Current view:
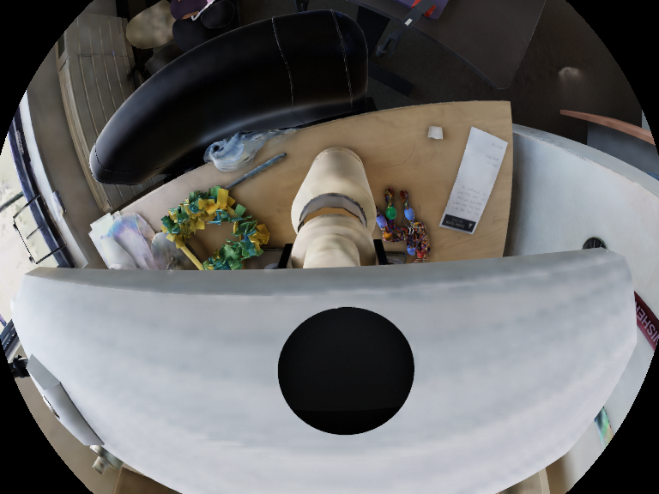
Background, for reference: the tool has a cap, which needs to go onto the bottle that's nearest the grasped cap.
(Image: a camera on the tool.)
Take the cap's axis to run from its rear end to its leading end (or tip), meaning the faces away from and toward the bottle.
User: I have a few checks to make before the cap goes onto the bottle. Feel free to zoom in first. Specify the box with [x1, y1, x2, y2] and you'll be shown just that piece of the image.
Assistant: [260, 180, 400, 320]
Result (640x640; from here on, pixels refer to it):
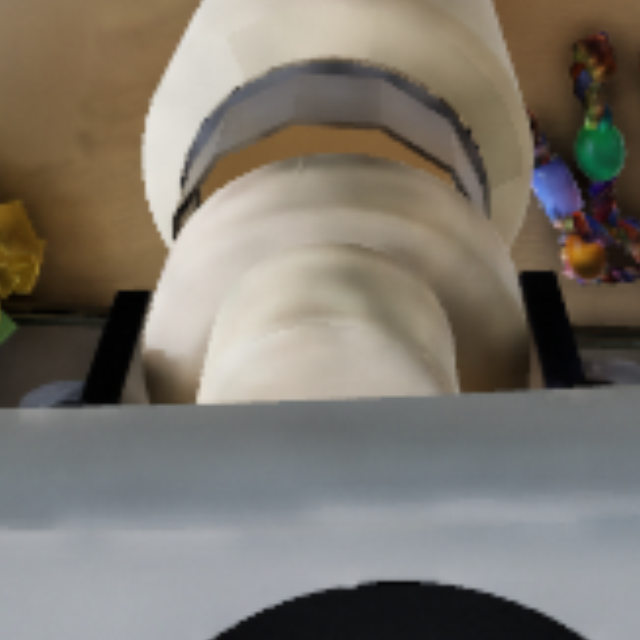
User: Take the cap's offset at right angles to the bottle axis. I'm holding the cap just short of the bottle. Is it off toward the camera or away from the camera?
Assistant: It's off away from the camera.
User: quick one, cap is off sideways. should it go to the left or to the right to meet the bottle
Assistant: to the left
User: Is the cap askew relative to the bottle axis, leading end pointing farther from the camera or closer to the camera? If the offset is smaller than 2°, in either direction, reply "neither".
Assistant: neither
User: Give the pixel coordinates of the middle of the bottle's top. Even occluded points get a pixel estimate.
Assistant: x=328, y=266
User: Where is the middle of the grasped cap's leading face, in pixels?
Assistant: x=339, y=315
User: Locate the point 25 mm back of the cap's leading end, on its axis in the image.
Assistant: x=335, y=393
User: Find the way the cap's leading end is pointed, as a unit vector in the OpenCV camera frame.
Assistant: [0.04, -0.54, 0.84]
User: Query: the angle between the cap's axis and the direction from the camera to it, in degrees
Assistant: 33°
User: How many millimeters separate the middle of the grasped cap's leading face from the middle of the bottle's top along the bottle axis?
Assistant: 6.6 mm
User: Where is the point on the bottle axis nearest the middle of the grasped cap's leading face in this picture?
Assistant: x=327, y=284
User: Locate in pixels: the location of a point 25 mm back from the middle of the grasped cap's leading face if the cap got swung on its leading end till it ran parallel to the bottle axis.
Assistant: x=334, y=394
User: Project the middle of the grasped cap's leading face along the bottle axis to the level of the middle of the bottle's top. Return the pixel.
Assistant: x=341, y=297
